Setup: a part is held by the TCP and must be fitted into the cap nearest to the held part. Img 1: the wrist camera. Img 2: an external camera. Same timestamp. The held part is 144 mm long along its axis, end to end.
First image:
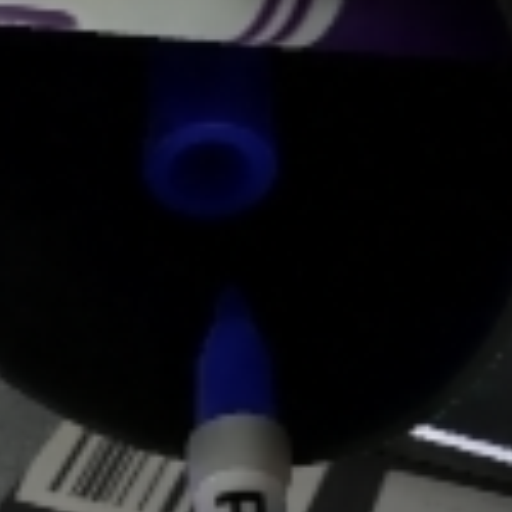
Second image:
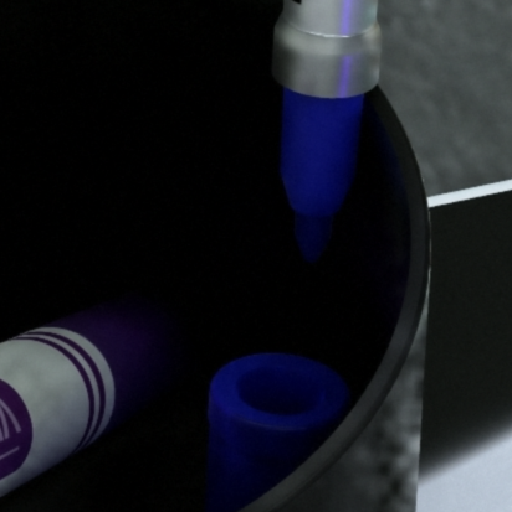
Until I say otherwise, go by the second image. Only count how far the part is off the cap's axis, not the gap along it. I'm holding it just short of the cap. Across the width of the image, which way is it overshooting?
To the right.

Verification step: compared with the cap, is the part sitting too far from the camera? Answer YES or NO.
YES

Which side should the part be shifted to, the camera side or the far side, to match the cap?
The camera side, 3 mm.
